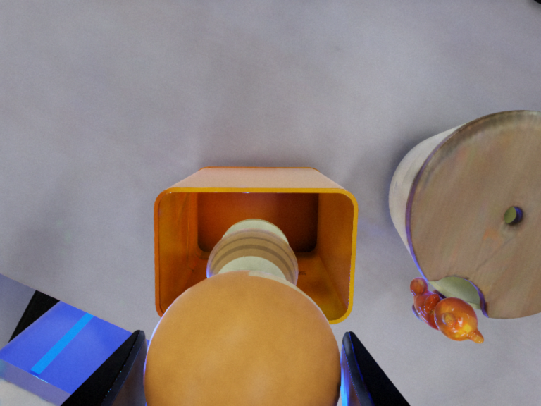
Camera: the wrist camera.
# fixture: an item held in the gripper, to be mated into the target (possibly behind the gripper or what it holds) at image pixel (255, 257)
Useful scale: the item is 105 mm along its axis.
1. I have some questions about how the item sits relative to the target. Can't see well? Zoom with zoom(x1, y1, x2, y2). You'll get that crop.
zoom(70, 76, 400, 406)
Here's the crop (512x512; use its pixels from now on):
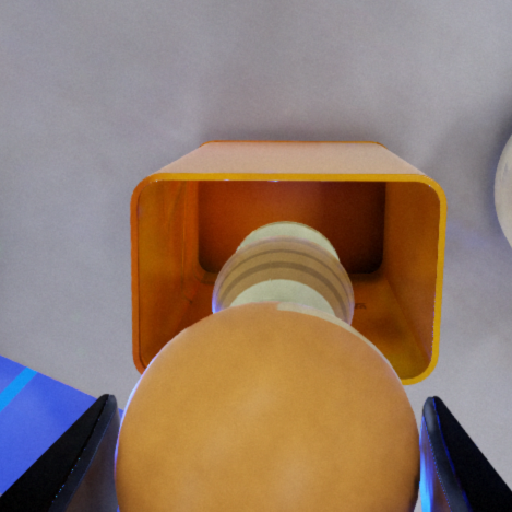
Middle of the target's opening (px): (287, 281)
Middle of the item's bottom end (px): (285, 275)
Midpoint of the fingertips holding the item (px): (271, 421)
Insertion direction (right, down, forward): [-0.02, -0.16, 0.99]
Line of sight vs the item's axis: 19°
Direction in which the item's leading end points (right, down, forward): [-0.01, -0.21, 0.98]
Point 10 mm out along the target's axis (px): (286, 292)
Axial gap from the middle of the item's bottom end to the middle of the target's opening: 2 mm
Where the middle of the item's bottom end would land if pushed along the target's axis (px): (286, 273)
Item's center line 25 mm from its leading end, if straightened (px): (283, 304)
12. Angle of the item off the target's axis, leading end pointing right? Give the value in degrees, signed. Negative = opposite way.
0
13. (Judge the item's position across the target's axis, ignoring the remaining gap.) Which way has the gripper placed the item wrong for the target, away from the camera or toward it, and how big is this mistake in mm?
Toward the camera, 2 mm.
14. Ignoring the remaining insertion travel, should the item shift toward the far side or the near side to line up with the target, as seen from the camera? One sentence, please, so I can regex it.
It should shift toward the far side.
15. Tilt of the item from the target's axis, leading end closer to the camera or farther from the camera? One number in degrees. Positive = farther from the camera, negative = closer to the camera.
-3
